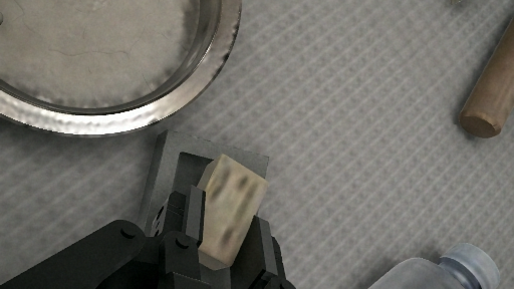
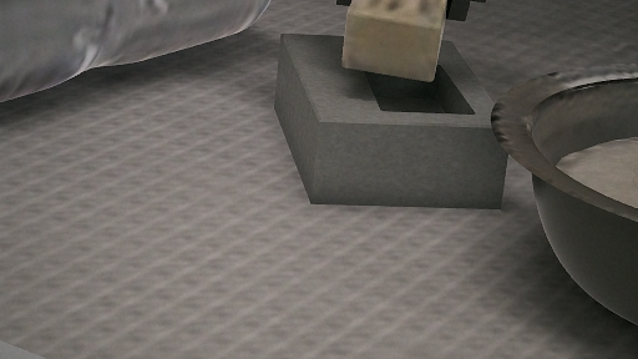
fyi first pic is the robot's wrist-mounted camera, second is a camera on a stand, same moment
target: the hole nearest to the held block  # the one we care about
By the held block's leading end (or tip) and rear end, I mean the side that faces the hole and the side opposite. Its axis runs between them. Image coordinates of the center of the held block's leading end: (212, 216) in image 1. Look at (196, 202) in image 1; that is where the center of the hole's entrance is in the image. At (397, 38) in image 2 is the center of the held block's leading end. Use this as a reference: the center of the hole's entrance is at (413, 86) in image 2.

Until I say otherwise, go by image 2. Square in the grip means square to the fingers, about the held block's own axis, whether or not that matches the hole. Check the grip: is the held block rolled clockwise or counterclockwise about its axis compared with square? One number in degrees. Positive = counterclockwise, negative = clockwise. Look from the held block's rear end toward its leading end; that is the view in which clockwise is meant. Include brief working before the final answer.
Across its leading end, its midline runs from (352, 30) to (442, 45)
Square in the fingers, that would run from (352, 32) to (442, 43)
So it's rolled about 5° clockwise
Answer: -5
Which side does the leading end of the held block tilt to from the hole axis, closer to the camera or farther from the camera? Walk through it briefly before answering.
If it were straight, the held block would be seen about 73° from end-on
It's seen about 60° from end-on
Its rear end leans 73 - 60 = 13° closer to the camera, so its leading end points farther from the camera
Answer: Farther
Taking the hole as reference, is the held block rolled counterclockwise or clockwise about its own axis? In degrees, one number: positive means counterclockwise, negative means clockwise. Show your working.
Across its leading end, its midline runs from (352, 30) to (442, 45)
Matched to the hole, that would run from (352, 37) to (441, 38)
So it's rolled about 17° clockwise
Answer: -17
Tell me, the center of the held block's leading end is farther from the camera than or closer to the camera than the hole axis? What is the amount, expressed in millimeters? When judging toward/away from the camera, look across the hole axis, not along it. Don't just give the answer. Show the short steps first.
Image 2: leading end at (397, 38), hole at (413, 86)
Image 1: leading end at (212, 216), hole at (196, 202)
Let g be the gap along the axis, d the offset away from image 2's camera, and s the offset to the right in image 2
s ≈ -6.1 mm
In image 2 it looks 13.2 mm out along the axis: 0.95 g + 0.31 d = 13.2
In image 1 it looks 6.2 mm across the axis (down is positive): 0.91 d - 0.41 s = 6.2
Solving: g = 12.6 mm, d = 4.1 mm
Answer: Farther, 4.1 mm
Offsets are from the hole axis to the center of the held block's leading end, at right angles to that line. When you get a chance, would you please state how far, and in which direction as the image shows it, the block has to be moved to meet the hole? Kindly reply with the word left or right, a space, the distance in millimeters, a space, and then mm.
right 6.1 mm
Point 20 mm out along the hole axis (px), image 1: (209, 202)
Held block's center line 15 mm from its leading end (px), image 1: (225, 210)
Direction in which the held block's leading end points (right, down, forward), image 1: [-0.45, 0.31, 0.84]
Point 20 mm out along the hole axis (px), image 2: (421, 19)
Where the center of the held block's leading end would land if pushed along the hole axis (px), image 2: (392, 80)
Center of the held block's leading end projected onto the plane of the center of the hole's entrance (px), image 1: (204, 215)
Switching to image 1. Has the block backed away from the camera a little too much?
Yes
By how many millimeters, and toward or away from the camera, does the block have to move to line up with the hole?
4.2 mm toward the camera.
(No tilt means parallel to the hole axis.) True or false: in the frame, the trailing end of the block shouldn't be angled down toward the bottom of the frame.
False
